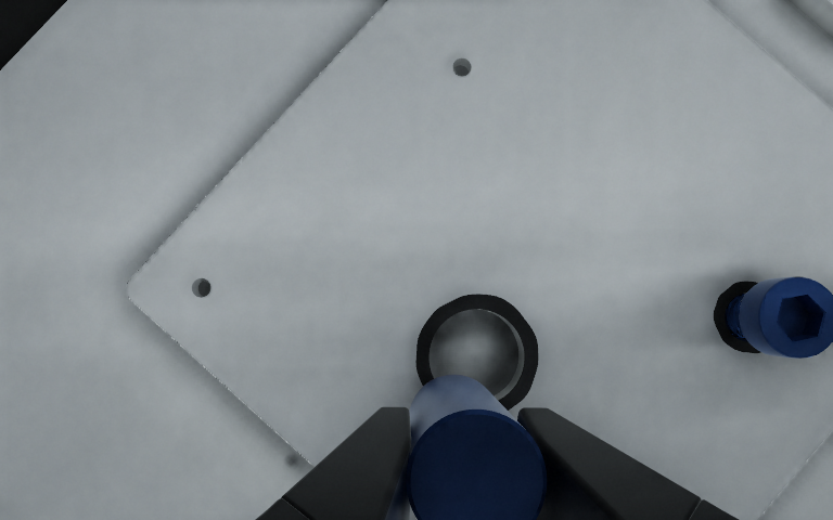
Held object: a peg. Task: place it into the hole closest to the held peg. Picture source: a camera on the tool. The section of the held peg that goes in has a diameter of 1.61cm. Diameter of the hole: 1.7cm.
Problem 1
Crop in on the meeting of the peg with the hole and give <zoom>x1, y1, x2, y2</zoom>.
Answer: <zoom>200, 170, 550, 520</zoom>
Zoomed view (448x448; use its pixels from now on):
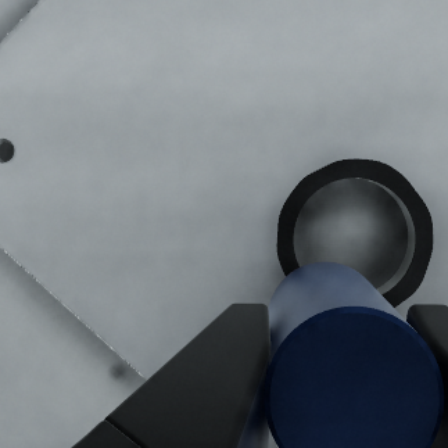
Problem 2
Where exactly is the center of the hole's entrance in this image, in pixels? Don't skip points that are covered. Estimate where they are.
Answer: (354, 239)
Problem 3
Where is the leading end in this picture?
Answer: (325, 319)
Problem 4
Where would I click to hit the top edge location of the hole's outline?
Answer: (354, 177)
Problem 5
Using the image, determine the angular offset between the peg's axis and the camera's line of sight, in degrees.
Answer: 8°
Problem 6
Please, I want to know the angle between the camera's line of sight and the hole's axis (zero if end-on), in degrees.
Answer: 6°
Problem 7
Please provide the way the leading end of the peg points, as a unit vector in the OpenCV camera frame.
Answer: [0.00, 0.07, 1.00]
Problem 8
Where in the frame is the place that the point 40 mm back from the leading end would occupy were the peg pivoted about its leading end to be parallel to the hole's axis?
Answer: (350, 377)
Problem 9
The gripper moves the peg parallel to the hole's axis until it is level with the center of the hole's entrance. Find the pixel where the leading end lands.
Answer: (324, 319)
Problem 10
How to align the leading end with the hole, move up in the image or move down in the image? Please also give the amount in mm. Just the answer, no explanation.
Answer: Up, 11 mm
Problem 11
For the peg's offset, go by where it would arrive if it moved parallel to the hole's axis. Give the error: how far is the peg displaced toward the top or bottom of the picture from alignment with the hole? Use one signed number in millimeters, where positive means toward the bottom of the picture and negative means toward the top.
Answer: +11 mm
